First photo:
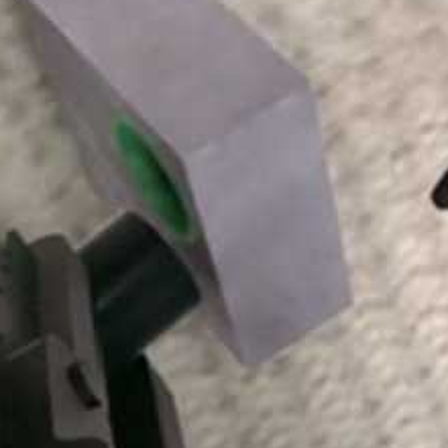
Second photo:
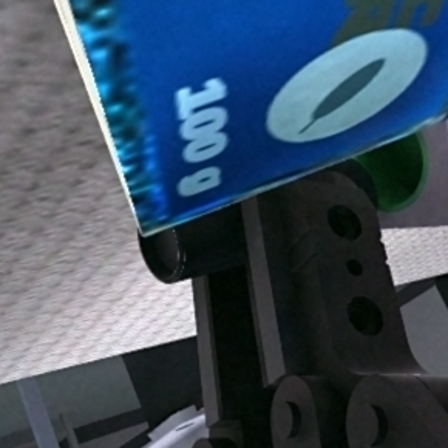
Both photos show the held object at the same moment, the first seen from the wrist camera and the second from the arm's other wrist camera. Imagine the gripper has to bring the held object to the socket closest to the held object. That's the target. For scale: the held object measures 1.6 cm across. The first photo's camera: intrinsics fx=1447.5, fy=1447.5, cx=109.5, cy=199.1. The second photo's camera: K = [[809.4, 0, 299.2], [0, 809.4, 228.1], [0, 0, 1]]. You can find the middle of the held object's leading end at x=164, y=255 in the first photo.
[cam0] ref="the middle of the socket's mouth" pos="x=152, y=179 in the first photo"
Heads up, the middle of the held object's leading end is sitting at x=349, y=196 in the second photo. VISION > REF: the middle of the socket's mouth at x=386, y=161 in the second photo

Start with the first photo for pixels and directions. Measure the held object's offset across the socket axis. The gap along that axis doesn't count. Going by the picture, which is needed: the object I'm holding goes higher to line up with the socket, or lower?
higher

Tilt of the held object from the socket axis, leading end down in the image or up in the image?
Up

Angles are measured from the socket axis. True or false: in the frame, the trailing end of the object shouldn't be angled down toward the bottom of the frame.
True

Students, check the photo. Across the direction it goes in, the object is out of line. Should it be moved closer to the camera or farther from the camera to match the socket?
Closer

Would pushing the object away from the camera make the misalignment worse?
Yes
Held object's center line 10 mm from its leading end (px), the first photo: x=104, y=303
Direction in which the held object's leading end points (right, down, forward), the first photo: [0.77, -0.61, 0.18]
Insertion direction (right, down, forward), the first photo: [0.84, -0.51, 0.18]
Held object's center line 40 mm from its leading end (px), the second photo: x=179, y=238
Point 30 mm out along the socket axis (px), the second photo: x=274, y=171
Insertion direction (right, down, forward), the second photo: [0.71, -0.11, 0.70]
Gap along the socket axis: 3.7 mm
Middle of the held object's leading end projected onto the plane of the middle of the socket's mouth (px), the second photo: x=362, y=194
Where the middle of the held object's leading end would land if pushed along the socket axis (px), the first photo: x=187, y=241

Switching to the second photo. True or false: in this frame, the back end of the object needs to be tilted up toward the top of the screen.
True
